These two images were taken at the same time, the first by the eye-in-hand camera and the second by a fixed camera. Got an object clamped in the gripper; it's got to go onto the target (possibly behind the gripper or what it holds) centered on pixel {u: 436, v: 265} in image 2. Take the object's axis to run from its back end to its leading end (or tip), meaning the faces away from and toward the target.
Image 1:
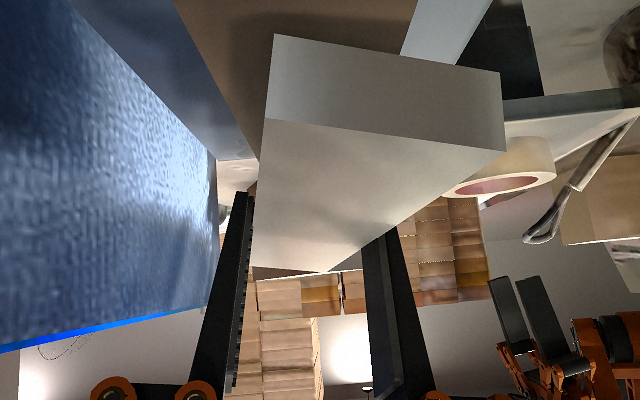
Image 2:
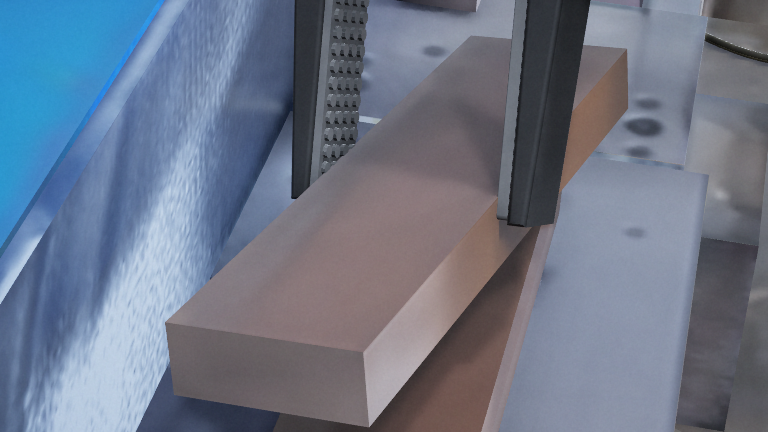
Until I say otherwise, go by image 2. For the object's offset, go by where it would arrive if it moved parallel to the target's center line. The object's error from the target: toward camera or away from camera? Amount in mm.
Toward camera, 11.8 mm.
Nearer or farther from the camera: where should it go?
farther
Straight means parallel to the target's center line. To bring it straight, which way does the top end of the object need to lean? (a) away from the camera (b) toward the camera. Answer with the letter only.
b
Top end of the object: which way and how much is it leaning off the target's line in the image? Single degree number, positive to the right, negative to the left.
-7°
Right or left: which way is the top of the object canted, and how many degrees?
Left, 7 degrees
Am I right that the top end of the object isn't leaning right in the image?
Yes
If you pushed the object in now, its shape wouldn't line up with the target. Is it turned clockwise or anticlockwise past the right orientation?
It's turned clockwise past it.
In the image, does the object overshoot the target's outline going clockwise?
Yes.
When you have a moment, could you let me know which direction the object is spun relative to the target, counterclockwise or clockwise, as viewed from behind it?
Clockwise
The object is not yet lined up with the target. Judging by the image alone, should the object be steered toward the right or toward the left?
Toward the right
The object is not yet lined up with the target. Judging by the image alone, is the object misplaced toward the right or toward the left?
Toward the left
